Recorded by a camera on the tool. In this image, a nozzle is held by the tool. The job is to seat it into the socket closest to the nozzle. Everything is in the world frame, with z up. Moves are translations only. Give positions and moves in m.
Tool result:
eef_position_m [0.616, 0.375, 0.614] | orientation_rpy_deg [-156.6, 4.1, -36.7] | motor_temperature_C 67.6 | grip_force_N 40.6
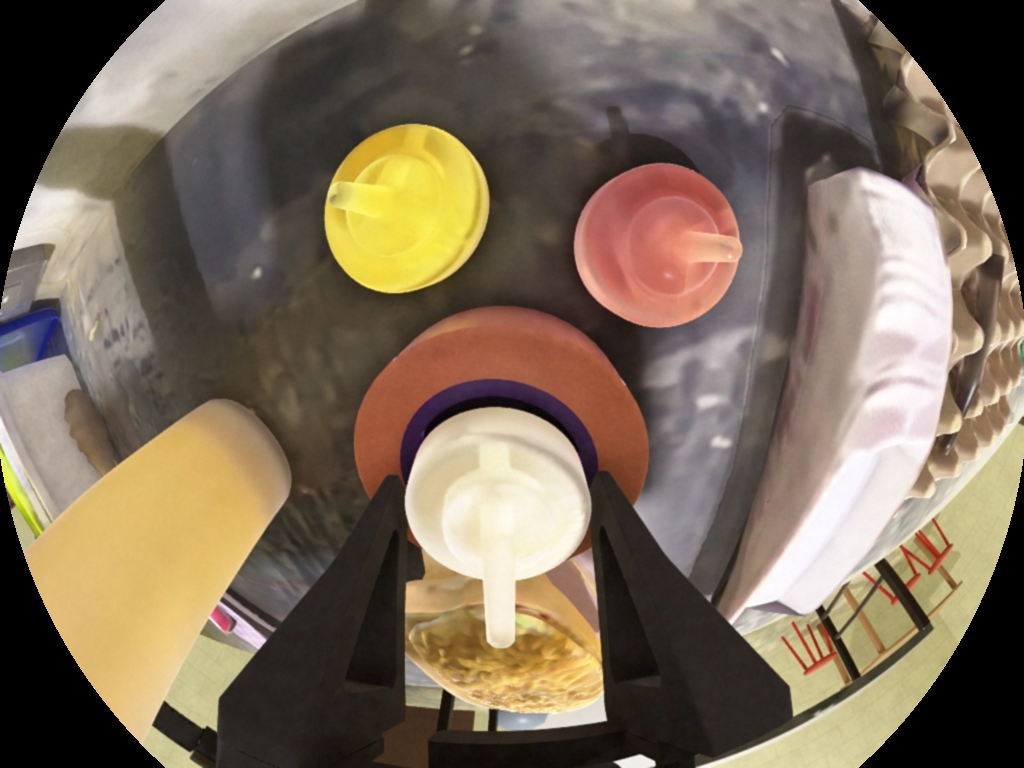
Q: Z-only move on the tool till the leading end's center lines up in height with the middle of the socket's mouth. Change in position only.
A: [0.000, 0.000, -0.004]
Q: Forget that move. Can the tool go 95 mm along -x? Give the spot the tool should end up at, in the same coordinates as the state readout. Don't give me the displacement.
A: [0.521, 0.375, 0.614]
